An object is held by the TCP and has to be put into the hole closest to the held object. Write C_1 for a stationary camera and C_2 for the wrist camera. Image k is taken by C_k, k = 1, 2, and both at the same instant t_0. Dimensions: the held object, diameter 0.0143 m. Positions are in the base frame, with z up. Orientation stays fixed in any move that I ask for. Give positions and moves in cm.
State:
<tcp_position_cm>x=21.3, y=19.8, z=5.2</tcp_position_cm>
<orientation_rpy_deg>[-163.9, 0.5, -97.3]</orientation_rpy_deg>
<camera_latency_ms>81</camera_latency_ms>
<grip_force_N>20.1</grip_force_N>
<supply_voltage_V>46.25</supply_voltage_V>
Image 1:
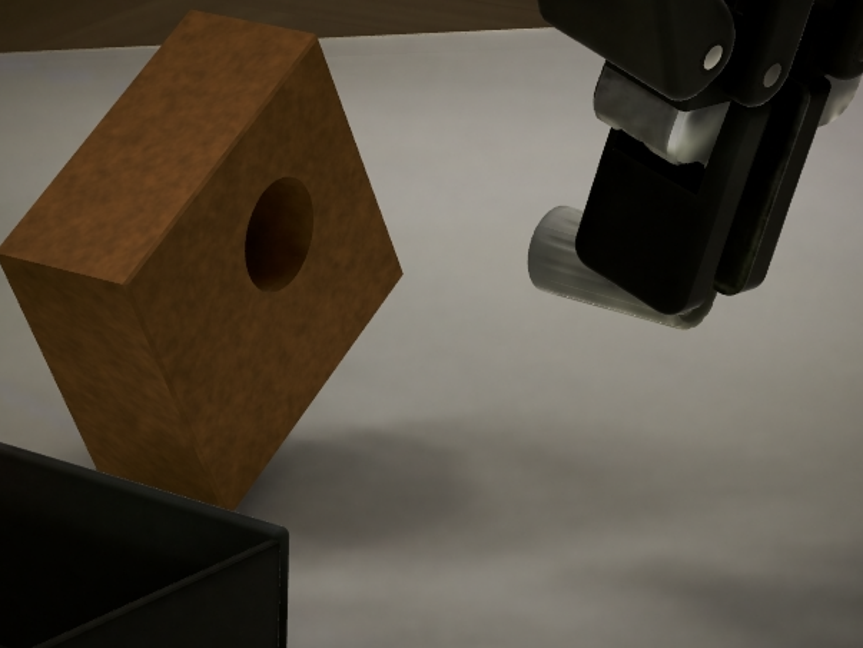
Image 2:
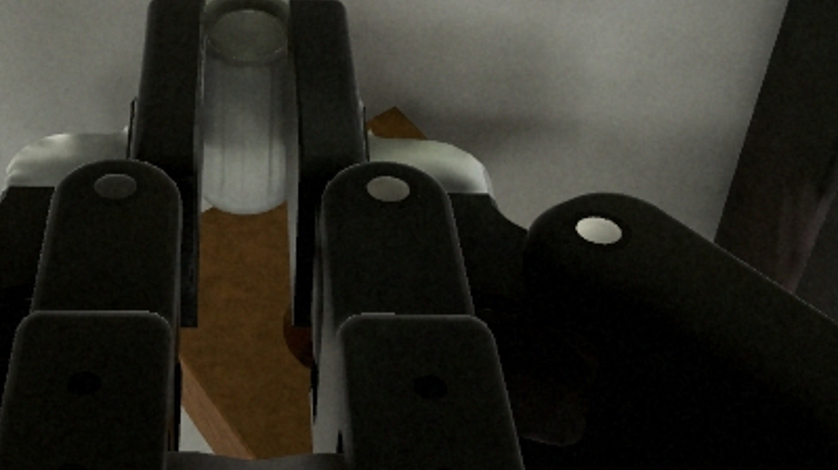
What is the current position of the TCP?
x=21.3, y=19.8, z=5.2
